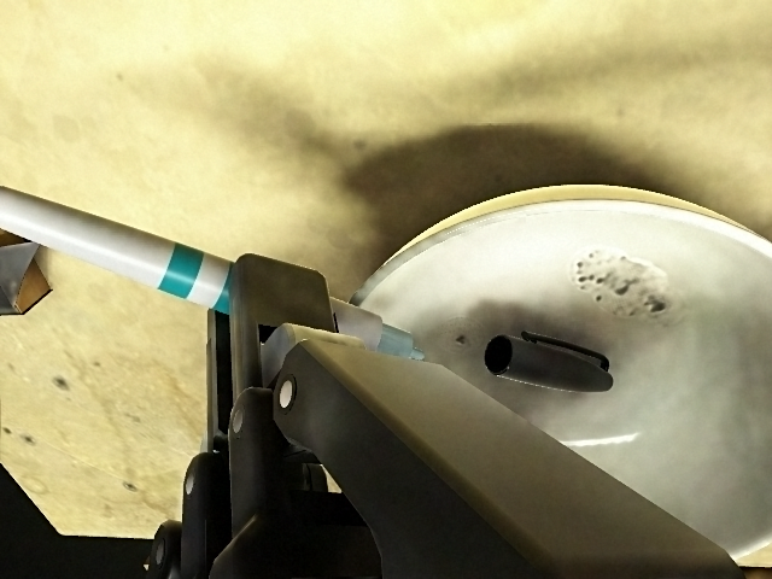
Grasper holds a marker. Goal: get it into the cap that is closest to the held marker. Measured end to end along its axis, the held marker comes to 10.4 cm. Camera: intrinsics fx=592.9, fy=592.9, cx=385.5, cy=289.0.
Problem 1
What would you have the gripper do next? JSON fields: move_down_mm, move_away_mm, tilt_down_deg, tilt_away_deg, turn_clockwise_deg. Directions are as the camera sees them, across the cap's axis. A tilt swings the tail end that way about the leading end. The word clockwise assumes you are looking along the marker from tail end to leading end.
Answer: {"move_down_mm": -5.4, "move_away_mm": 2.4, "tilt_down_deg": 5, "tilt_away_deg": -6, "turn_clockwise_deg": 0}
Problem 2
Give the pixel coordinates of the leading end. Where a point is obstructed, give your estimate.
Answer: (423, 356)
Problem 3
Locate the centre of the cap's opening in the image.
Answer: (498, 354)
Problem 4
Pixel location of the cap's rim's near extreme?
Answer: (510, 357)
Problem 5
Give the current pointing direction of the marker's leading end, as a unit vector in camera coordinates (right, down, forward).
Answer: [0.85, 0.33, 0.41]
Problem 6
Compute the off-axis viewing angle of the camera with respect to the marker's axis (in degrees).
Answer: 60
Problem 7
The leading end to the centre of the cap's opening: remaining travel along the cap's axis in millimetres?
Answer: 27.8 mm
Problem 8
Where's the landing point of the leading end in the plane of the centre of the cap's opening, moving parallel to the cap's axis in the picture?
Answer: (499, 373)
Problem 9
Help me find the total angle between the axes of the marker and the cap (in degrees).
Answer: 8
